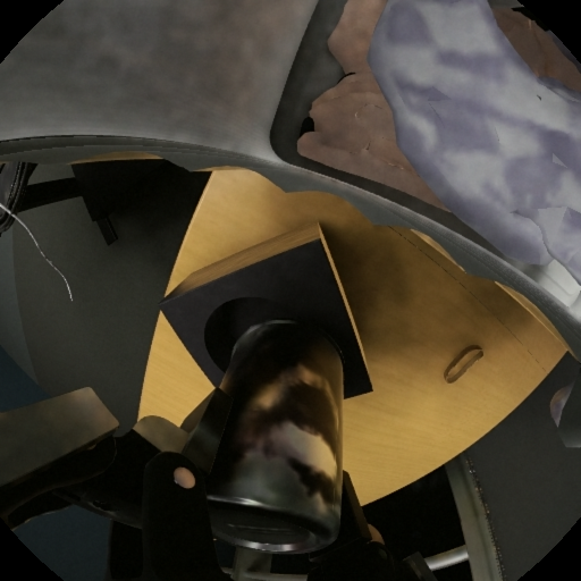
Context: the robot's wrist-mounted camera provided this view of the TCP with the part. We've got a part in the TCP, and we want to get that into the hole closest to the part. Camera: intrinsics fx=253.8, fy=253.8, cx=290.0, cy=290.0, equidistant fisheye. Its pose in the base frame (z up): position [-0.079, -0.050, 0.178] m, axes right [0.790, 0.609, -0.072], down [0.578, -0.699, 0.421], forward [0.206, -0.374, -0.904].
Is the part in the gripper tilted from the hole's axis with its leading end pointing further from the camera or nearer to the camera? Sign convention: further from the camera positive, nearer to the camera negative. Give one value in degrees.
8
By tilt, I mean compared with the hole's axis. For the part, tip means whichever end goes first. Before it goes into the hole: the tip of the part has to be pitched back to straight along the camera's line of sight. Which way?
Toward the lens
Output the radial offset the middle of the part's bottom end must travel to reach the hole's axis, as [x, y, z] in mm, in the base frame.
[-19.0, -3.8, 0.0]
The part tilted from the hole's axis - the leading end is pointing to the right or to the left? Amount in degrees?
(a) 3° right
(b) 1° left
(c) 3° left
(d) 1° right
a
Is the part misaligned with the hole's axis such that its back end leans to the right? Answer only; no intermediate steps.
No
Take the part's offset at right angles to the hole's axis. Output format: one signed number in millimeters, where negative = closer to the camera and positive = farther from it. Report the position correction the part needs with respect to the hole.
-5
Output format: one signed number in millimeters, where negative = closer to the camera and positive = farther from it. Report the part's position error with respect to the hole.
5
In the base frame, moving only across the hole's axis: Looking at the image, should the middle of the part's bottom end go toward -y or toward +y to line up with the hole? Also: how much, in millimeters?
-y, 4 mm
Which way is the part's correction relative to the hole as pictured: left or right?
Left
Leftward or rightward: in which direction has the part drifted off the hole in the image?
Rightward
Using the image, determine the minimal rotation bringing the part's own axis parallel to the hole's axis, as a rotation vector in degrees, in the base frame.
[6, 7, 0]
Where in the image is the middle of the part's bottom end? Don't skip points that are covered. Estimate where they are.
(287, 371)
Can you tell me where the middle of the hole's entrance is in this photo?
(258, 348)
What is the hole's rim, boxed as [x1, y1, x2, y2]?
[204, 297, 314, 388]
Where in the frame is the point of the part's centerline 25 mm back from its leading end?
(281, 400)
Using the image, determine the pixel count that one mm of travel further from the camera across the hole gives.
1.3
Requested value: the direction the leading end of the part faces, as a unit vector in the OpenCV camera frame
[0.10, -0.28, 0.96]
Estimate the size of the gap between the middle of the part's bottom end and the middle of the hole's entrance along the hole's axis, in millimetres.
8 mm
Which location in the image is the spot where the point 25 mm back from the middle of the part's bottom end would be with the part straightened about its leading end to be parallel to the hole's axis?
(283, 405)
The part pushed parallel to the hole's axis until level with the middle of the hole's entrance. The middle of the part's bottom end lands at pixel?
(288, 361)
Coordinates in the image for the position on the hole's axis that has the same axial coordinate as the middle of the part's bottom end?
(255, 358)
